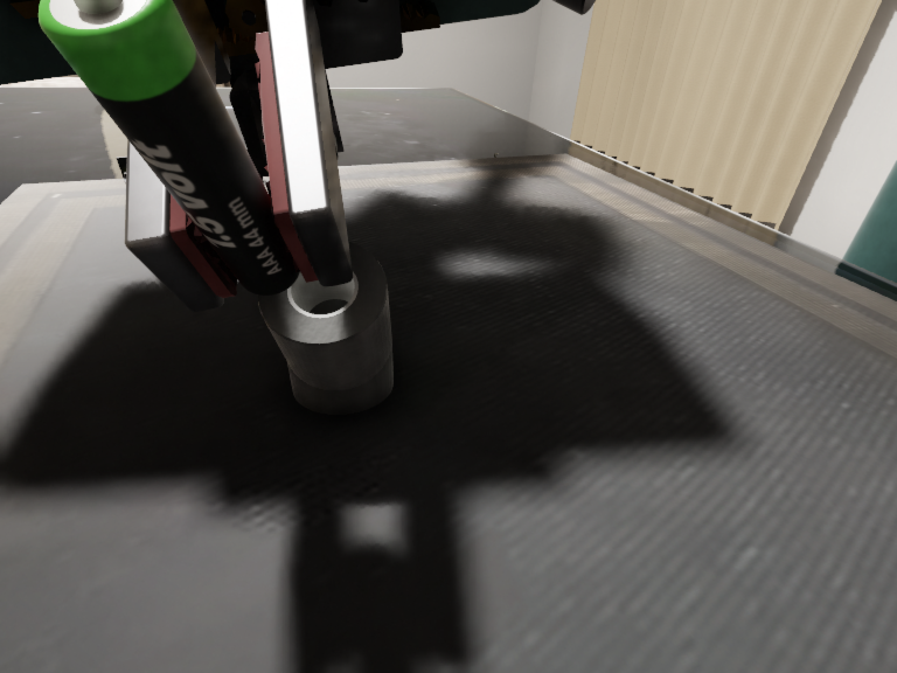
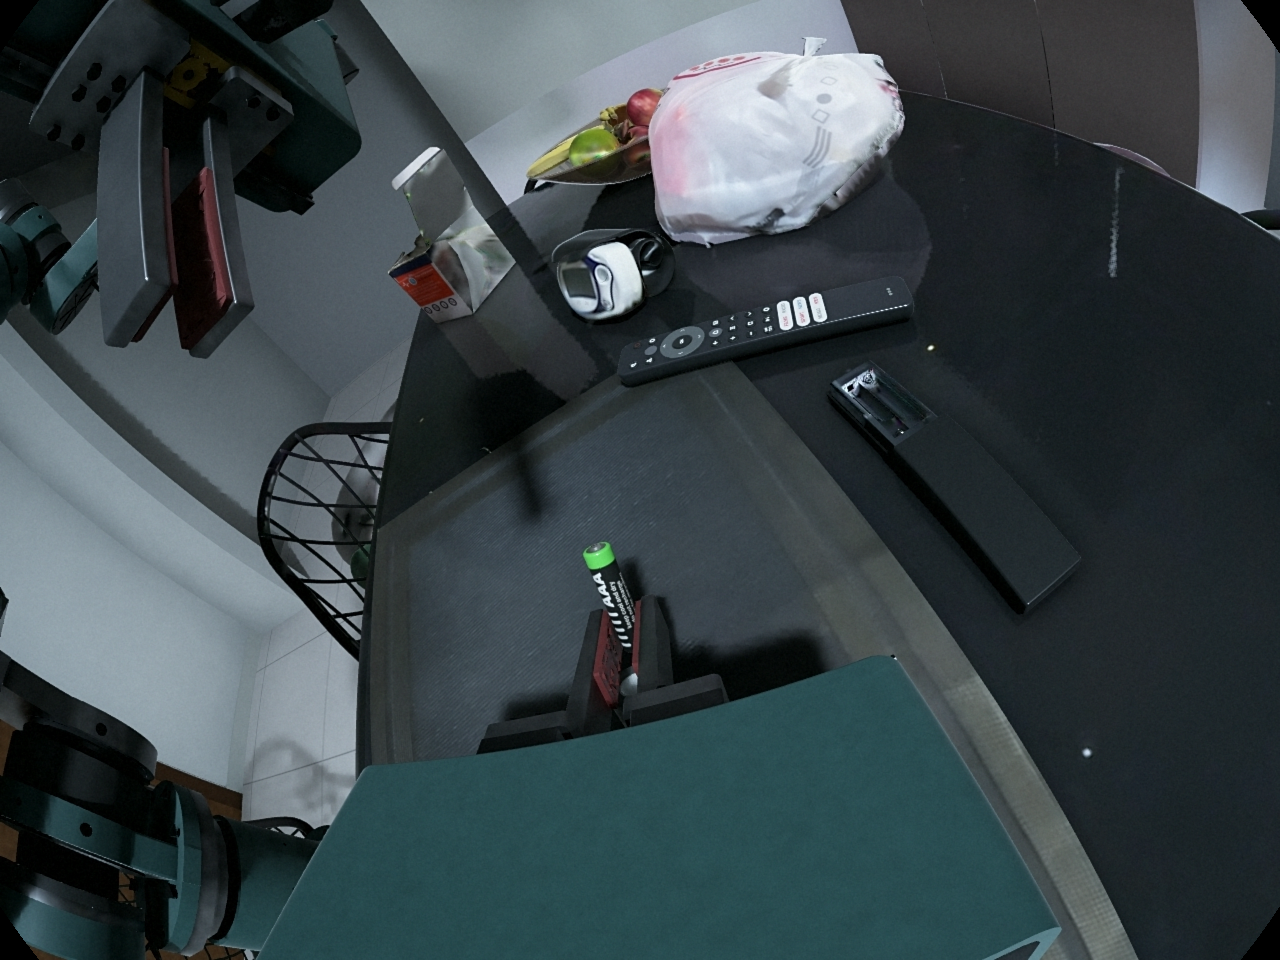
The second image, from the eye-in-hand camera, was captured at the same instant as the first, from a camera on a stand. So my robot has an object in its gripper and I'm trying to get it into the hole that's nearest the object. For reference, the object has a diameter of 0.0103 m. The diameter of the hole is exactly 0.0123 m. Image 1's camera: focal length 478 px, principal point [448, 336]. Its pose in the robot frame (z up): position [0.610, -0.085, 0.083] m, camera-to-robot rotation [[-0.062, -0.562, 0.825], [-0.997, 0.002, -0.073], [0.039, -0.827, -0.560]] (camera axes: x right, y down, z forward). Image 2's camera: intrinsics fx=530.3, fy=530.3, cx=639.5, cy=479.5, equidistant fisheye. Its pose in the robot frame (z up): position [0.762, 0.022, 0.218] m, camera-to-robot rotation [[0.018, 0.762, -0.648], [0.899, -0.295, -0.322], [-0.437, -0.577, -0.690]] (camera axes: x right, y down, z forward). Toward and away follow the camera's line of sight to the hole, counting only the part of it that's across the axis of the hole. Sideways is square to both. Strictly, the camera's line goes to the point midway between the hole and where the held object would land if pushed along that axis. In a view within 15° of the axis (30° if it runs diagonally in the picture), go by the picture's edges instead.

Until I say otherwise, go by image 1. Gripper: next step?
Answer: Tilt the object's rear end 4° right and 4° farther from the camera, pivoting on its leading end. Shift the object 7.5 mm right and 3.5 mm farther from the camera. Then guide it straight in.
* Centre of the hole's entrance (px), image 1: [323, 287]
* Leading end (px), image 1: [270, 269]
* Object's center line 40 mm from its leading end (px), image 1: [123, 35]
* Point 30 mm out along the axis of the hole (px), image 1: [287, 171]
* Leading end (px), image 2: [636, 645]
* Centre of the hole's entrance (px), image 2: [635, 684]
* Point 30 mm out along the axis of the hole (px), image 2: [602, 627]
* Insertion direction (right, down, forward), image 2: [0.39, 0.87, 0.30]
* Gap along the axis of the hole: 14.3 mm
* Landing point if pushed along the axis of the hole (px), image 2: [651, 671]
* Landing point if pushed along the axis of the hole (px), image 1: [290, 313]
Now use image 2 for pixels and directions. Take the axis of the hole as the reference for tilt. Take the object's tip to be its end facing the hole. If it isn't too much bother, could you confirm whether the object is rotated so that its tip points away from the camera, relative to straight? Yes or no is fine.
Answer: No
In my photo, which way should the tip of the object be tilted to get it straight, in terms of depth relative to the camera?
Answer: Away from the camera
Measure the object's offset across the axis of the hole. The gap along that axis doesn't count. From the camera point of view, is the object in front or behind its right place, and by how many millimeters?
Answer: Behind, 2.4 mm
